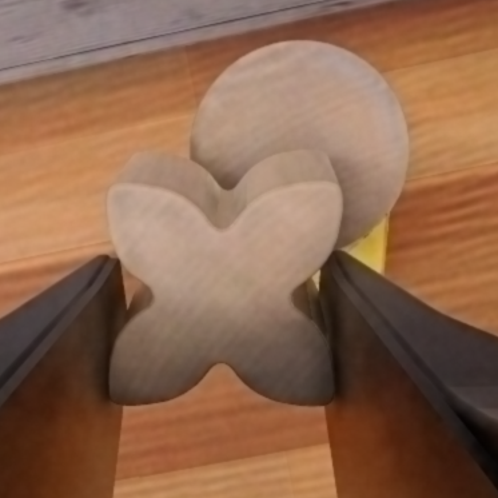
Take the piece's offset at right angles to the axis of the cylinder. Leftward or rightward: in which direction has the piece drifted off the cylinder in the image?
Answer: Leftward
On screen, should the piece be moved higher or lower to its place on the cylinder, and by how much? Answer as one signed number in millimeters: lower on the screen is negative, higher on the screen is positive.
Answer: +12.9 mm
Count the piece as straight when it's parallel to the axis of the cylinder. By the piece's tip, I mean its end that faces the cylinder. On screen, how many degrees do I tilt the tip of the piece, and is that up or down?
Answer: 16°, down
